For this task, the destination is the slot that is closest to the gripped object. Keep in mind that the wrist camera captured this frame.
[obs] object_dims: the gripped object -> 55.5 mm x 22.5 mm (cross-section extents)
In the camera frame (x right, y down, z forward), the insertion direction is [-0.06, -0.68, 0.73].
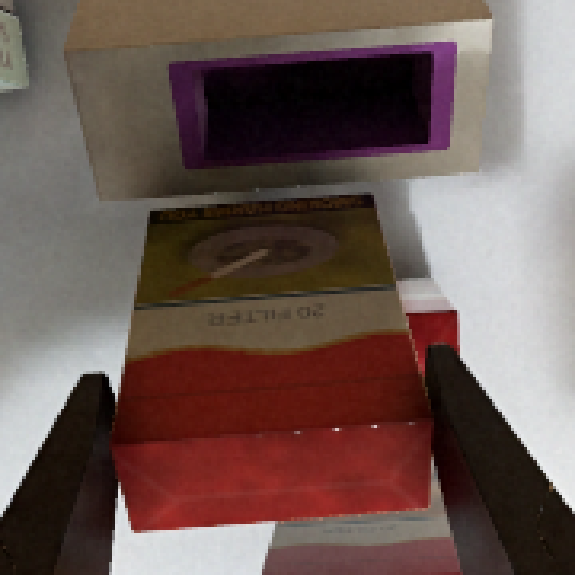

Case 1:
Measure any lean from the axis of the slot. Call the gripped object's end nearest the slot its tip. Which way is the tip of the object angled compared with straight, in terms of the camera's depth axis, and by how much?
Away from the camera, 5.4°
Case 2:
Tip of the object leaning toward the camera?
No
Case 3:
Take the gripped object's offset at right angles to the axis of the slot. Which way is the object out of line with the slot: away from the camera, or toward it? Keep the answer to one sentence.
It is out of line away from the camera.
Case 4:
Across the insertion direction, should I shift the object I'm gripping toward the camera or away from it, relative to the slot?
I should shift it toward the camera.
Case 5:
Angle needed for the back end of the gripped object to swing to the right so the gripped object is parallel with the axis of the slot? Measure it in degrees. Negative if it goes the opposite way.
-0.4
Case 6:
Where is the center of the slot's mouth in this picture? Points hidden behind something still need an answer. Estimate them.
(315, 108)
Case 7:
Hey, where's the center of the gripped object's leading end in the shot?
(264, 240)
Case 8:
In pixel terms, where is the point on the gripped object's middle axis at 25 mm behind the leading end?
(267, 292)
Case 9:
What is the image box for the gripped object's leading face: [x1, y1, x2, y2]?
[148, 191, 373, 286]
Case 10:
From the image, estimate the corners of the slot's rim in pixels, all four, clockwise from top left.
(191, 69), (434, 51), (429, 143), (204, 161)
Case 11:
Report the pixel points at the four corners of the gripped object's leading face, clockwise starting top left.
(148, 208), (373, 191), (373, 269), (162, 286)
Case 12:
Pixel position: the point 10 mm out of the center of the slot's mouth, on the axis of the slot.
(317, 127)
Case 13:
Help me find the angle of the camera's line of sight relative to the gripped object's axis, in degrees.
28.5°
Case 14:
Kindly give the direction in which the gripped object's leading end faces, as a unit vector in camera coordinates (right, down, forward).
[-0.06, -0.61, 0.79]
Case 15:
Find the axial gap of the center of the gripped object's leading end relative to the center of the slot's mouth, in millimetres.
10.5 mm
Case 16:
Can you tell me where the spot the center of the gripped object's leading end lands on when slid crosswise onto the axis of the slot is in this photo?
(318, 128)
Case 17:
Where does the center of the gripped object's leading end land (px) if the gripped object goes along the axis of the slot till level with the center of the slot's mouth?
(263, 217)
